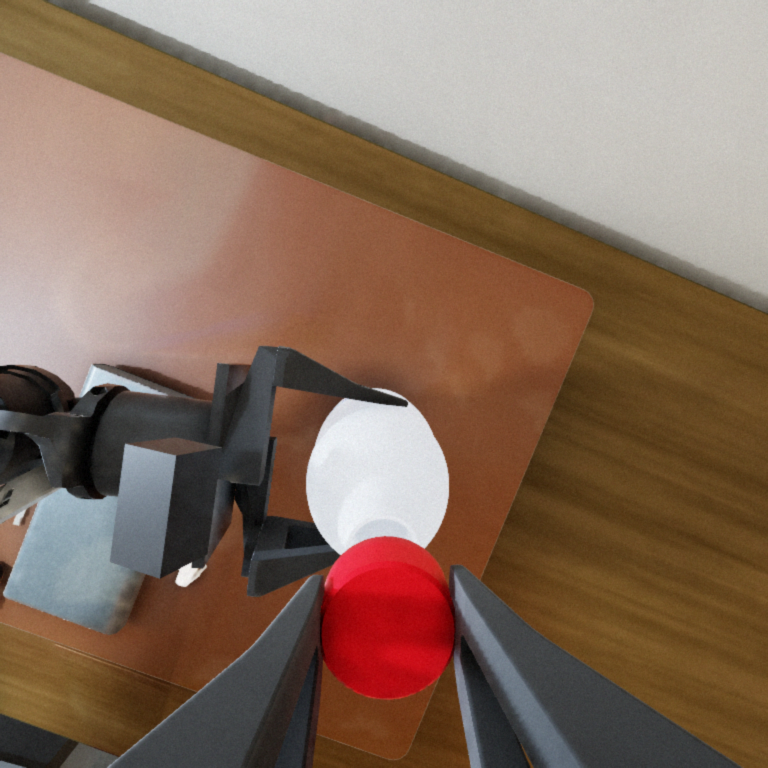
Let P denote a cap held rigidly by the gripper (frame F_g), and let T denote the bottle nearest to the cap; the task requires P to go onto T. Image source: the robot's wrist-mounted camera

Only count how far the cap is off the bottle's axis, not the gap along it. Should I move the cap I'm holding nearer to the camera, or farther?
I should move it farther.
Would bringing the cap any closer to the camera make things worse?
Yes
